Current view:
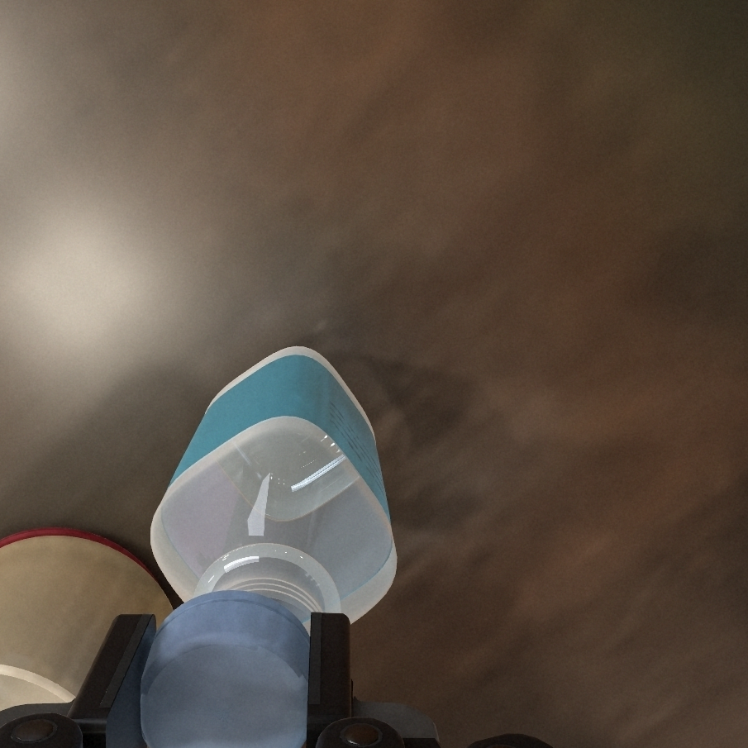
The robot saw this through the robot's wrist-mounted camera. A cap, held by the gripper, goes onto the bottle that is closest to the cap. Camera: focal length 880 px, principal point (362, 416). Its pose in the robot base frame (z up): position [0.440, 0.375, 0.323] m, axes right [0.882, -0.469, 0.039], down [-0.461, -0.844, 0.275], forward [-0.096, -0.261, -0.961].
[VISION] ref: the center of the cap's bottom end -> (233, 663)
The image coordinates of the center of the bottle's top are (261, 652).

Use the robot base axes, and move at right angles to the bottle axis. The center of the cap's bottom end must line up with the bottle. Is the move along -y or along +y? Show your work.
Move right ≈ 5.0 mm, along [0.79, -0.62, 0.00]
Move to the far side ≈ 2.8 mm, along [-0.62, -0.79, 0.00]
y: 5.0 × -0.62 + 2.8 × -0.79 = -5.3 mm
Answer: -y
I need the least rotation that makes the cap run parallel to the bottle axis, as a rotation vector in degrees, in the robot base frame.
[-1, 0, 0]
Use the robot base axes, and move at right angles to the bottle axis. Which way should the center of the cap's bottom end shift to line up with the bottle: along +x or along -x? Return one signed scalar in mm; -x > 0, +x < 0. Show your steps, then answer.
Move right ≈ 5.0 mm, along [0.79, -0.62, 0.00]
Move to the far side ≈ 2.8 mm, along [-0.62, -0.79, 0.00]
x: 5.0 × 0.79 + 2.8 × -0.62 = 2.2 mm
Answer: -2.2
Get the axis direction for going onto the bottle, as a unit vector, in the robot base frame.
[0.00, 0.00, -1.00]
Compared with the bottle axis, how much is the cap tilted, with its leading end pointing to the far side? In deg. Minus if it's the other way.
-1
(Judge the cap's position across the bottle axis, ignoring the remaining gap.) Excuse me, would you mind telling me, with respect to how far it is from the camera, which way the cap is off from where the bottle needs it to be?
Too near the camera
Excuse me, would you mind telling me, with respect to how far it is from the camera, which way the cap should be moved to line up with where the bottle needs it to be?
Farther from the camera
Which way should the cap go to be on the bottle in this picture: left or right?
right
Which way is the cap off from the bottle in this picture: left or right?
left
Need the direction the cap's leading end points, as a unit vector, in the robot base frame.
[0.00, 0.02, -1.00]
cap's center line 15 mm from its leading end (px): (225, 712)
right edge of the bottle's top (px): (328, 662)
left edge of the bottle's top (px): (193, 643)
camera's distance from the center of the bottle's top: 18.2 cm
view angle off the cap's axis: 33°
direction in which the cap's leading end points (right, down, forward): [-0.05, -0.29, 0.96]
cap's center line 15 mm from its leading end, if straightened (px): (224, 711)
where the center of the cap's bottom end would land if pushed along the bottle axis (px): (238, 636)
